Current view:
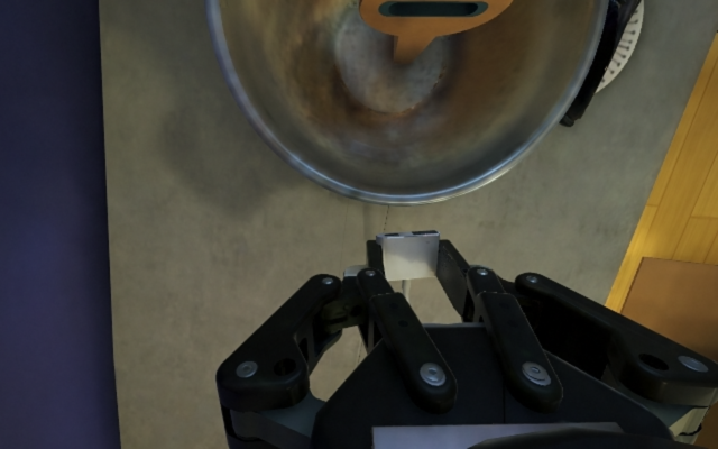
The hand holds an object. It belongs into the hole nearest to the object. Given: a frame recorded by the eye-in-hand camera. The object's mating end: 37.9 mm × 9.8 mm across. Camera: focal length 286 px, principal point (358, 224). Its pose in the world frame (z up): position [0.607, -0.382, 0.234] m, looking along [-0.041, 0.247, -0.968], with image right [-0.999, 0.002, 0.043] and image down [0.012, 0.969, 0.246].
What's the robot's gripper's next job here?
Twist the object 9.7 degrees counterclockwise, as seen from its rear end. Move the object 0.007 m right and 0.005 m closer to the camera. Then push it straight in.
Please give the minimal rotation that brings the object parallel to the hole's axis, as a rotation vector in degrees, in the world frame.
[0, 0, 0]
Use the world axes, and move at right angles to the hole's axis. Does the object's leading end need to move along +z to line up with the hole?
yes
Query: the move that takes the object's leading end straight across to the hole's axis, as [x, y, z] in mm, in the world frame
[-5.2, 0.0, 6.3]
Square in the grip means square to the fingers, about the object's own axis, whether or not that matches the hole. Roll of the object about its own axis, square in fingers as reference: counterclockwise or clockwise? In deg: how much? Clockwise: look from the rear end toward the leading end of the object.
9.4 degrees clockwise
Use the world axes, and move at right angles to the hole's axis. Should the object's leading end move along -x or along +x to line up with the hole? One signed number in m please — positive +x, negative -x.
-0.005
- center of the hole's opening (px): (432, 9)
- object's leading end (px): (408, 232)
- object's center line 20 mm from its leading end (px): (407, 266)
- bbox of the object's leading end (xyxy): [376, 229, 440, 236]
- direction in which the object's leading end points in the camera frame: [-0.01, -0.97, -0.24]
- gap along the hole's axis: 0.107 m
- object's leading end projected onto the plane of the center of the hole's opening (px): (417, 15)
